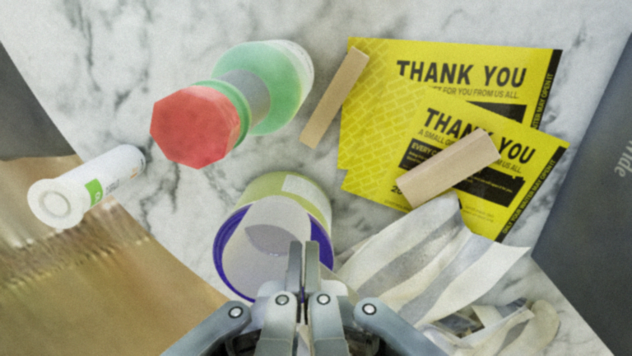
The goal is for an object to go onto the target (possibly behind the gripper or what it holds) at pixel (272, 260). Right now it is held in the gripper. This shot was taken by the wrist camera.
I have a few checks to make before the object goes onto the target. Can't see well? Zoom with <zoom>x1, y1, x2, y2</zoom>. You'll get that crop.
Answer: <zoom>160, 36, 480, 356</zoom>
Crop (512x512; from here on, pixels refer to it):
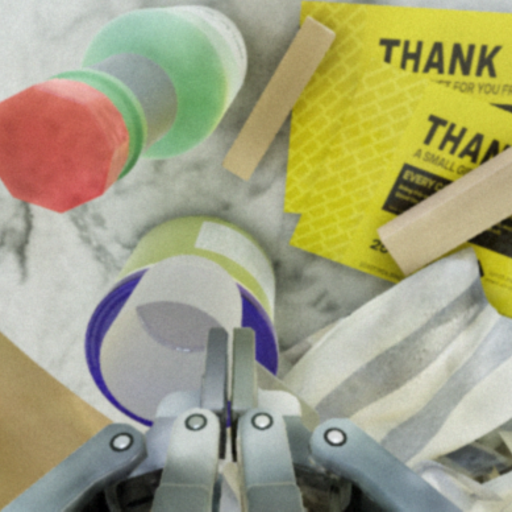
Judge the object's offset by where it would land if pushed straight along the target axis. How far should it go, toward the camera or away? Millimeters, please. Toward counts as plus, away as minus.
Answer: -32 mm
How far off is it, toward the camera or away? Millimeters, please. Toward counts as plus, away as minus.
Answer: +32 mm
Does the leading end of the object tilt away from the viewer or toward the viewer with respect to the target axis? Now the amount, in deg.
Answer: Away, 5°
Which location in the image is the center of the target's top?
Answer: [180, 358]
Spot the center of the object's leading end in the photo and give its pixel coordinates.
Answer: [188, 303]
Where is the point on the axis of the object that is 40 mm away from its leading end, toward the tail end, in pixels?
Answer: [172, 353]
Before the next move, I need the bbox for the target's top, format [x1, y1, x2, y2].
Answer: [84, 271, 278, 434]
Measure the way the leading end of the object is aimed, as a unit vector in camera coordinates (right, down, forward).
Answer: [0.03, -0.29, 0.96]
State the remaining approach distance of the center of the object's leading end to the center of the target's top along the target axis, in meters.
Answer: 0.006 m
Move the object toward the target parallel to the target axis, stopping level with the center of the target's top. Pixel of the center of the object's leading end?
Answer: [191, 295]
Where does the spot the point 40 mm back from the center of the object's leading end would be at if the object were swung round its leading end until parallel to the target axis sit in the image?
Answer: [170, 362]
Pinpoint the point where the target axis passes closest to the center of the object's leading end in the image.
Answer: [178, 367]
